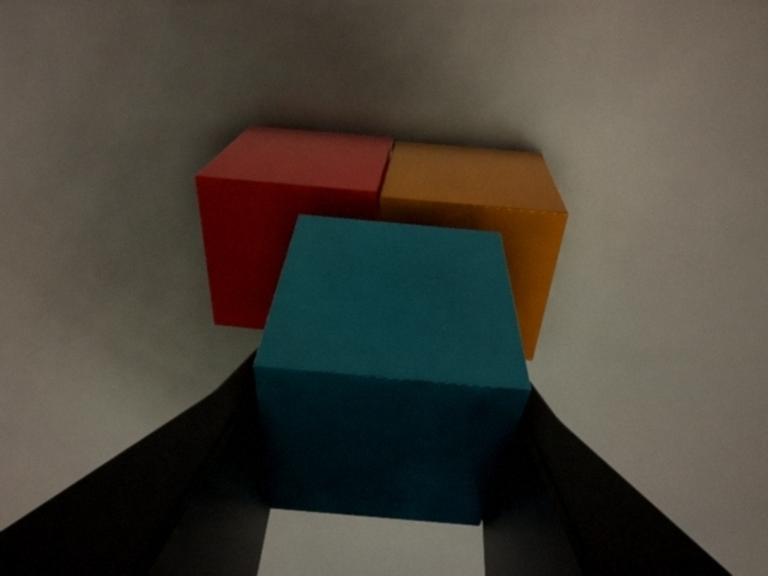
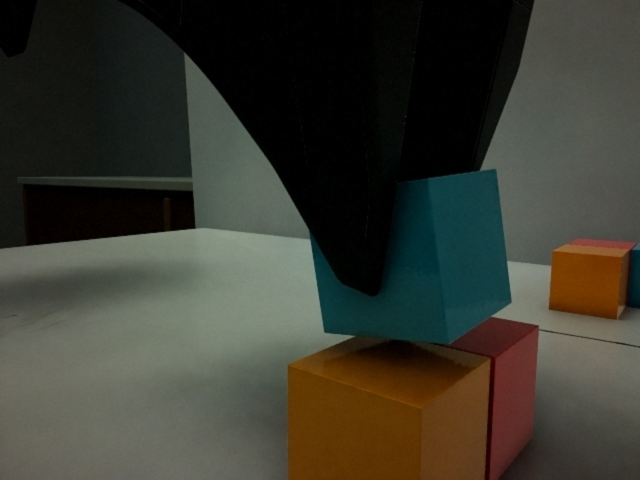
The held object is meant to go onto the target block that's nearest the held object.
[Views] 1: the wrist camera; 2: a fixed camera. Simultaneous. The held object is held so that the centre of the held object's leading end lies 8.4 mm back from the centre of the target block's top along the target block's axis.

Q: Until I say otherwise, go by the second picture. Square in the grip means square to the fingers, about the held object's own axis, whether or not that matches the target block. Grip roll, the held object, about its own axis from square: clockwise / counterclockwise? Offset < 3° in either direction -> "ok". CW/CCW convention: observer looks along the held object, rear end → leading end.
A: ok

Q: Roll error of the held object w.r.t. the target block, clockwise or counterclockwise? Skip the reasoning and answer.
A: Clockwise

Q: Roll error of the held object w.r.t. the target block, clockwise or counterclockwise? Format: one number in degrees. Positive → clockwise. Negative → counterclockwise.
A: 2

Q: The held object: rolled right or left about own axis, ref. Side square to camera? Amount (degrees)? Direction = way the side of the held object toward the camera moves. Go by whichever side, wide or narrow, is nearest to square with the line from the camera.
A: Left, 32°

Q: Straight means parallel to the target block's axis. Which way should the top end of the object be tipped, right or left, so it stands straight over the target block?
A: It should be tipped right.

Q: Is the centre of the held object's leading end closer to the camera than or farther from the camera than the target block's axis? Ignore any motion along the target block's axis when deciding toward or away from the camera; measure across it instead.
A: Farther

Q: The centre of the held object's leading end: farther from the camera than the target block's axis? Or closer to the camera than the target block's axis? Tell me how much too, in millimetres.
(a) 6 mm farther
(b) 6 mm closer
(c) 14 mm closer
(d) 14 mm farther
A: d

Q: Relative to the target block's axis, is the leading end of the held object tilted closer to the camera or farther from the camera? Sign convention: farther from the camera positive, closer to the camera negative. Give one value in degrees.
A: -1
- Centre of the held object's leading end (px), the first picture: (391, 298)
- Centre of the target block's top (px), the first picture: (461, 285)
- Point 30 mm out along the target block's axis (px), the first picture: (464, 368)
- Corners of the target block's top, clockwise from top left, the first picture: (379, 195), (570, 212), (533, 362), (371, 345)
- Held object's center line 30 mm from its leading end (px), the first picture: (385, 409)
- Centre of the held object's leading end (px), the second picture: (418, 318)
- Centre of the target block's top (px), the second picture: (391, 360)
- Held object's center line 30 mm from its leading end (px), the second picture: (405, 216)
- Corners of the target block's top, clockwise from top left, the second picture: (285, 364), (370, 328), (492, 357), (421, 408)
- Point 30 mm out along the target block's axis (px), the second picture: (393, 251)
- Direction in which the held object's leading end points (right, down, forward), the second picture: [0.15, 0.99, 0.08]
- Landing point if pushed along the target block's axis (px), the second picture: (418, 345)
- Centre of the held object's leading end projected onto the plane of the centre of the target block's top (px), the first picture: (394, 279)
